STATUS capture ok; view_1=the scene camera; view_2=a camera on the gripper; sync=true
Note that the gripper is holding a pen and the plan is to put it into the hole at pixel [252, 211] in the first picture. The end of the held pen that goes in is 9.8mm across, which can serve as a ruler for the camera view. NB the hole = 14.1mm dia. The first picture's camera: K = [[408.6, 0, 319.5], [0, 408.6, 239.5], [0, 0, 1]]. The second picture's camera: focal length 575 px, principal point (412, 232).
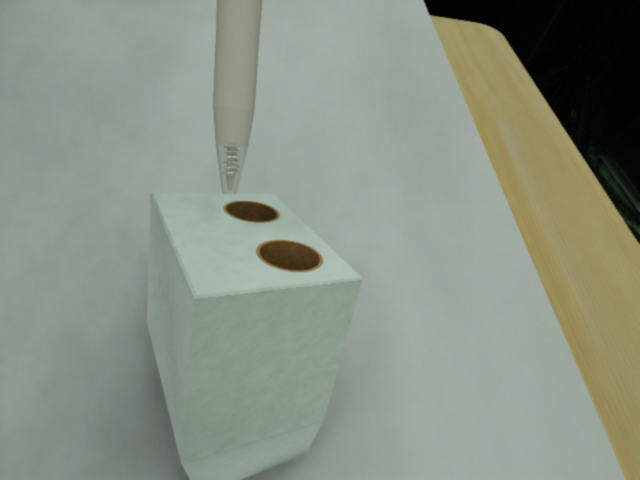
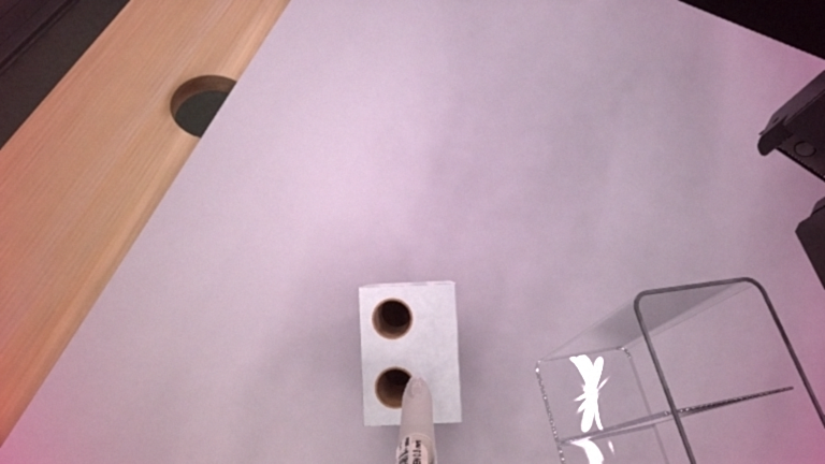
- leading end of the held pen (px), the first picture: (229, 194)
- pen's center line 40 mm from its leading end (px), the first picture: (238, 21)
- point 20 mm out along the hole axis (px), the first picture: (261, 140)
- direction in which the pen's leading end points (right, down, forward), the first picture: [-0.11, 0.96, 0.27]
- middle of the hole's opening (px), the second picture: (395, 387)
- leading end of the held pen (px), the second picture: (417, 376)
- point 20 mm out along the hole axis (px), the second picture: (392, 399)
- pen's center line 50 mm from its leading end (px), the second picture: (416, 440)
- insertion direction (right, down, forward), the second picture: [0.02, 0.06, 1.00]
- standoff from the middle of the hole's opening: 6.8 mm
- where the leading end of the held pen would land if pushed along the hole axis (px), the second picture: (417, 373)
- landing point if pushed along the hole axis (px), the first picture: (226, 219)
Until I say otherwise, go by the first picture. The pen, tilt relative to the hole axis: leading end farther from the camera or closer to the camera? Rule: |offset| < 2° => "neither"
closer
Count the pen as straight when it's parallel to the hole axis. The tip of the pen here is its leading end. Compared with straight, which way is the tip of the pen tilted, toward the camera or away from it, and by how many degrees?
Toward the camera, 9.4°
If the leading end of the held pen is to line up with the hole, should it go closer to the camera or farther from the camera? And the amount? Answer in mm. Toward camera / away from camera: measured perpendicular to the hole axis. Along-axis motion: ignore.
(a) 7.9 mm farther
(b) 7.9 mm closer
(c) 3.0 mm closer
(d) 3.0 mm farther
a
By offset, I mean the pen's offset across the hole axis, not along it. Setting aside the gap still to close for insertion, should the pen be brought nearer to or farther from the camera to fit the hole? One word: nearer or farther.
farther
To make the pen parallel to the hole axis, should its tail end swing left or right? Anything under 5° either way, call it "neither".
neither
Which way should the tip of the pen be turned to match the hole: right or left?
Left
